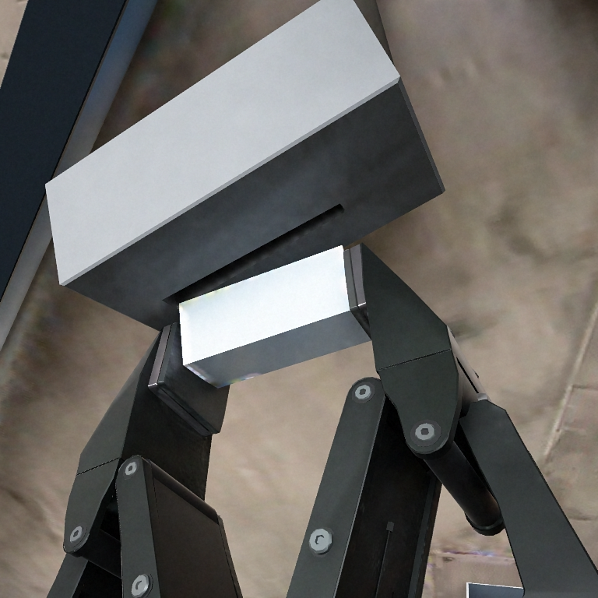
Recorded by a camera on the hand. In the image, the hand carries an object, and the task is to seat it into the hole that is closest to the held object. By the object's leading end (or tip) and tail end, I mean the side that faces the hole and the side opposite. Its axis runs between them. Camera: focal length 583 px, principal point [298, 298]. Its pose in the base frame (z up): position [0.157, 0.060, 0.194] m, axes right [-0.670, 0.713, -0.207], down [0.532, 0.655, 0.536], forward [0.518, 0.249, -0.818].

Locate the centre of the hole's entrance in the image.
[251, 256]

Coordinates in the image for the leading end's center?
[257, 275]

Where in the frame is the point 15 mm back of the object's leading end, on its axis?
[262, 327]

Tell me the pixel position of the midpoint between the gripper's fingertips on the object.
[281, 313]

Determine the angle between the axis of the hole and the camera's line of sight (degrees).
56.1 degrees

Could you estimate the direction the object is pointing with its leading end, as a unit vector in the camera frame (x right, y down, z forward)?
[-0.12, -0.85, 0.51]

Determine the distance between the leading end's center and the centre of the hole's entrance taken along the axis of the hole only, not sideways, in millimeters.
5.1 mm

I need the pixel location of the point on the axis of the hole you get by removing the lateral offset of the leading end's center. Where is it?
[256, 272]

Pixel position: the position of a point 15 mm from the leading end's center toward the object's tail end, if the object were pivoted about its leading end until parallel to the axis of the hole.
[274, 325]

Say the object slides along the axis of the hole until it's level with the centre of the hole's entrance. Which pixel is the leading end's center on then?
[251, 260]

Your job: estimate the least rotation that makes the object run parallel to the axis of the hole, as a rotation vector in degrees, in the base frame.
[-9, -6, 5]

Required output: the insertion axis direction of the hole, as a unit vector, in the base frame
[0.02, -0.64, -0.77]

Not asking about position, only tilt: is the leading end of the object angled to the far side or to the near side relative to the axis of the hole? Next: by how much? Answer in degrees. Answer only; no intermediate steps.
Far side, 2.1 degrees

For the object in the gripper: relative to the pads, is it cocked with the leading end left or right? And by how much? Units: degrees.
Right, 1.2 degrees

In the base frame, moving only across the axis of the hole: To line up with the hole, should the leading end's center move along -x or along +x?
-x

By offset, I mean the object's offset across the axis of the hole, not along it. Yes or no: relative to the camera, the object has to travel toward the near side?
Yes

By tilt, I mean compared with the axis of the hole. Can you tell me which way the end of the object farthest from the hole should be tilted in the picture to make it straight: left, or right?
Right
